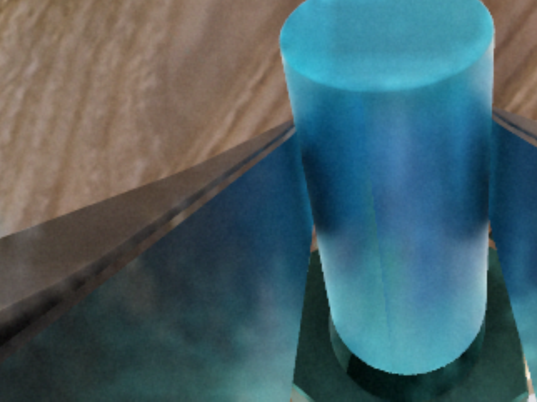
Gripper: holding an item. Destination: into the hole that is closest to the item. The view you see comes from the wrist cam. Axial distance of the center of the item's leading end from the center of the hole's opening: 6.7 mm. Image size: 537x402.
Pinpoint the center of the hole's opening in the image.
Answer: [406, 313]

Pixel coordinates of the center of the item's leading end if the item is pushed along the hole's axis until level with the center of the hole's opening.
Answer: [409, 312]

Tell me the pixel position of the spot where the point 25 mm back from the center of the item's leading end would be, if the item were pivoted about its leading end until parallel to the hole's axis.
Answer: [398, 209]

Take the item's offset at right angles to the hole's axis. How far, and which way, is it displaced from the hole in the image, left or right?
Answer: 0.6 mm right

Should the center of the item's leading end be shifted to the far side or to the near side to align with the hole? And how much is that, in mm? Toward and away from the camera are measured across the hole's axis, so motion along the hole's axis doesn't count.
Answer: Near side, 0.1 mm

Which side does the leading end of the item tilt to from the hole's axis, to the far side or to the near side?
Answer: Near side

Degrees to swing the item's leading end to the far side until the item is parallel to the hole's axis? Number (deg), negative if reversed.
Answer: 4
